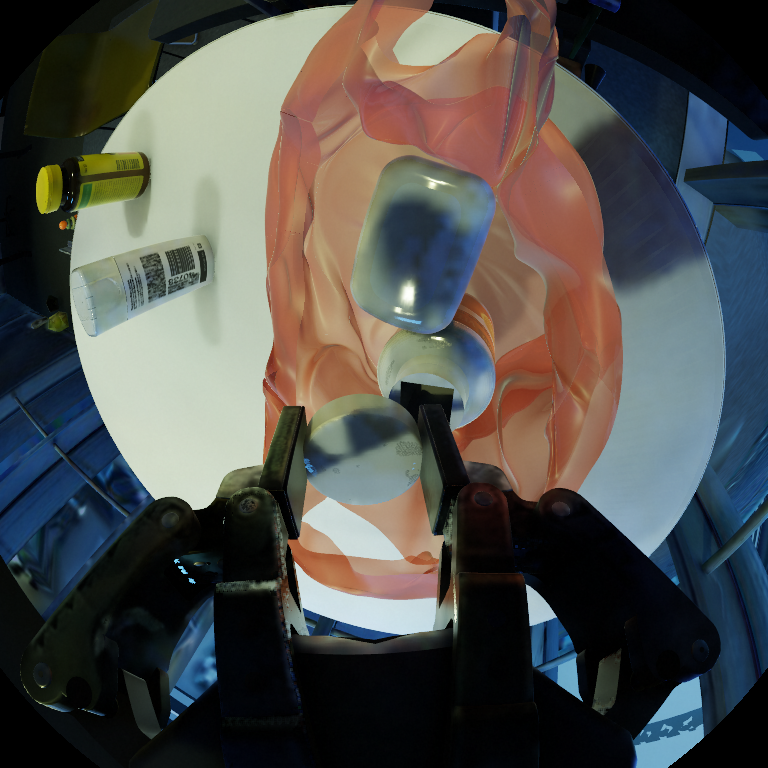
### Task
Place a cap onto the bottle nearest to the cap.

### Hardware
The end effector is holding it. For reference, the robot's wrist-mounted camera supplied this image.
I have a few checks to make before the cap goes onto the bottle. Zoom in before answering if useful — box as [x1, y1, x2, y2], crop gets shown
[270, 270, 560, 560]
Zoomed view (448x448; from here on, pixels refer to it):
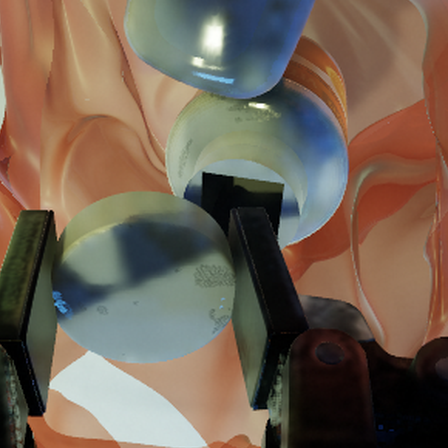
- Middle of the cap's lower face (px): (142,268)
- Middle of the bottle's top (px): (240,212)
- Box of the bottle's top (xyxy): [182, 159, 299, 259]
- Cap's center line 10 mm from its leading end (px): (143,298)
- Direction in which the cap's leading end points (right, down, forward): [-0.08, -0.47, 0.88]
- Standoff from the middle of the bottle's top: 28.5 mm
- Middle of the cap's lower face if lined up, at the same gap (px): (215,284)
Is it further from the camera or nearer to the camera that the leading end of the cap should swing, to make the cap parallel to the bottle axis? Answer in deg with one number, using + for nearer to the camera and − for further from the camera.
9
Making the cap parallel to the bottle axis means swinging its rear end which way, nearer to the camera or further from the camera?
Further
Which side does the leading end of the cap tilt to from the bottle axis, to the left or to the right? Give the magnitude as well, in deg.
19° left
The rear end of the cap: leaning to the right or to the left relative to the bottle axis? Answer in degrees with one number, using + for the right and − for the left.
19
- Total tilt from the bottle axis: 21°
